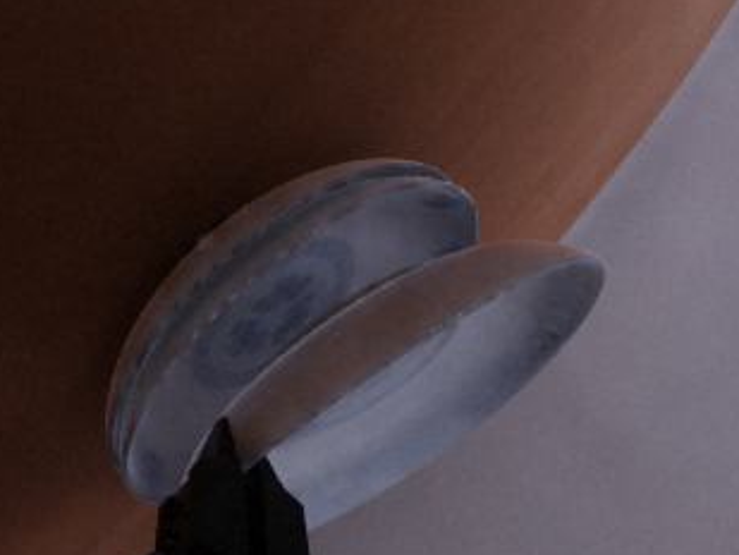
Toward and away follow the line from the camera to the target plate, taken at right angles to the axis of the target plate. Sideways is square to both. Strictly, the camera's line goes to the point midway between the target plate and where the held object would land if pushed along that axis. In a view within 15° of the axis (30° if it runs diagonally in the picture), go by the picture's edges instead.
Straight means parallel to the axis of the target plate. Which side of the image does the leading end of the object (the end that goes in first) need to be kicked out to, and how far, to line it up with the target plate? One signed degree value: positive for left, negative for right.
8°

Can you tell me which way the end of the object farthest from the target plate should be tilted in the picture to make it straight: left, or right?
Right

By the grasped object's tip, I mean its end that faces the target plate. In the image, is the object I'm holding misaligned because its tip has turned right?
Yes

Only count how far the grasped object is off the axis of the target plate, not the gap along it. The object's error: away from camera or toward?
Toward the camera.

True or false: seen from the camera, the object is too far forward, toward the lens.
True

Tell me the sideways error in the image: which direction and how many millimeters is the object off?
Right, 13.7 mm

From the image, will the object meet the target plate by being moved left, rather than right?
Yes

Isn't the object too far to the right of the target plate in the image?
Yes
